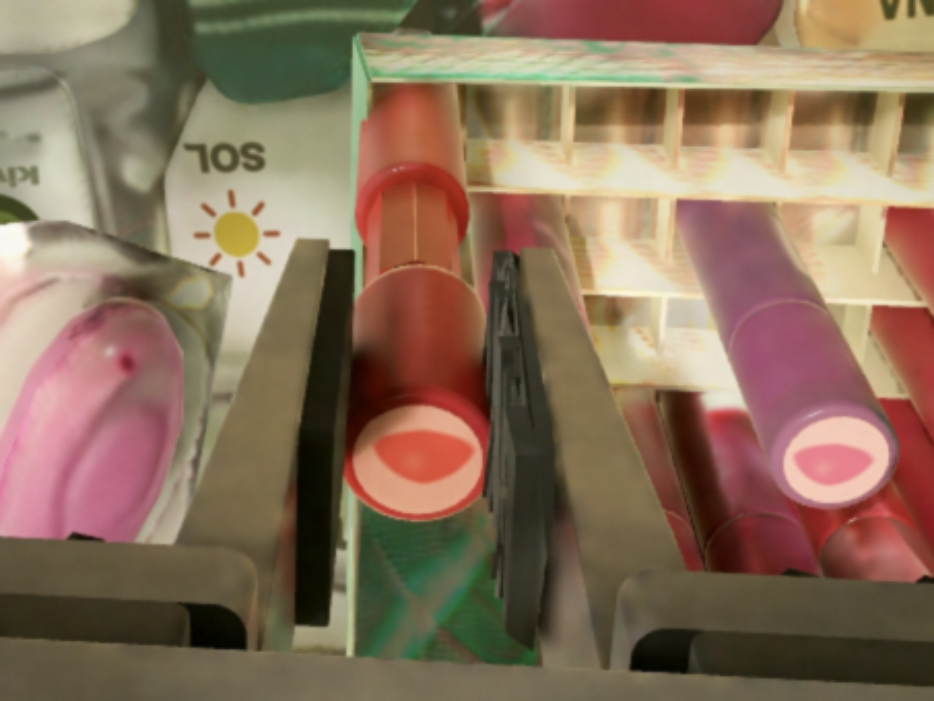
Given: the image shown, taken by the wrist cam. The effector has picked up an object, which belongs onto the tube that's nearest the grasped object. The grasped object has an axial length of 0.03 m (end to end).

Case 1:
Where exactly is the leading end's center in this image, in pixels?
[418, 324]
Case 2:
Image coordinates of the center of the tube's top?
[414, 303]
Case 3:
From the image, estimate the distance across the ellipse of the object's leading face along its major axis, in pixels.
137
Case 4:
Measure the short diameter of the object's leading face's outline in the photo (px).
119
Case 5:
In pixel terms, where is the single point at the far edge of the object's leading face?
[419, 383]
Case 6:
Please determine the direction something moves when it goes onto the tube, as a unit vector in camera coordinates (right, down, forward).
[0.04, -0.45, 0.89]
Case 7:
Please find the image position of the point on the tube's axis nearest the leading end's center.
[414, 339]
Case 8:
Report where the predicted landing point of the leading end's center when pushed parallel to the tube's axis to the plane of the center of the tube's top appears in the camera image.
[417, 288]
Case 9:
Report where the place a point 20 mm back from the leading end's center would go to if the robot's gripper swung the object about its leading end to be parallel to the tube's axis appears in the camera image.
[420, 411]
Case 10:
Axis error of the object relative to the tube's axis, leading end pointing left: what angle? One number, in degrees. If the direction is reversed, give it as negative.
-1
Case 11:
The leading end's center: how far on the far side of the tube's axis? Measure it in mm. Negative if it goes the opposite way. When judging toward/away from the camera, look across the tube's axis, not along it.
-2.2
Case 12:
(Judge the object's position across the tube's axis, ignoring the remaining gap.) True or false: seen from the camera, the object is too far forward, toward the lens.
True
